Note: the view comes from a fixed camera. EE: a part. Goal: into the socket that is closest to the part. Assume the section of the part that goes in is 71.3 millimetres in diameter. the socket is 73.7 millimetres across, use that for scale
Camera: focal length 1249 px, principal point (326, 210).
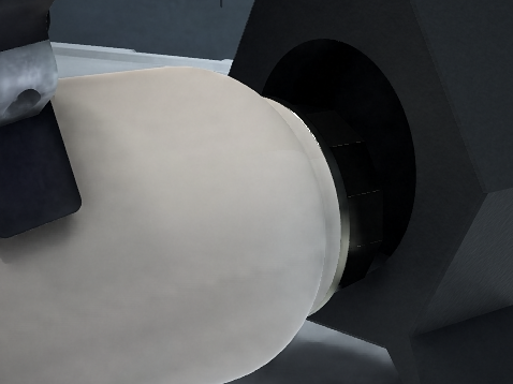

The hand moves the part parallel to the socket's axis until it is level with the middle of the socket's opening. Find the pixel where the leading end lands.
(327, 196)
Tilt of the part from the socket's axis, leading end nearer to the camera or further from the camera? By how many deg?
0°
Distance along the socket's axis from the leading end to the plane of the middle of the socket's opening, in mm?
4.1 mm
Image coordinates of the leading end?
(317, 198)
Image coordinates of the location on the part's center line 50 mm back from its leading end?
(184, 226)
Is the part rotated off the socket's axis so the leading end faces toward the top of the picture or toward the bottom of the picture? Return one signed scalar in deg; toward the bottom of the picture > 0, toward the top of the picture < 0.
0
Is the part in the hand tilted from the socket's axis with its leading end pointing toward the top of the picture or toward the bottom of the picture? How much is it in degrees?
0°
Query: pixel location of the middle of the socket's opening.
(329, 159)
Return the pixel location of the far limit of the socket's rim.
(257, 174)
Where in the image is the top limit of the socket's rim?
(307, 41)
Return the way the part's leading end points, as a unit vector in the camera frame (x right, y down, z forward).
[0.74, -0.17, 0.65]
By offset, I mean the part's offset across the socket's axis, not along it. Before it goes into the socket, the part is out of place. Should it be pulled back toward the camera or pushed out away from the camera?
Pulled back
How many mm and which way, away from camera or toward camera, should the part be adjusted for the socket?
4.2 mm toward the camera.
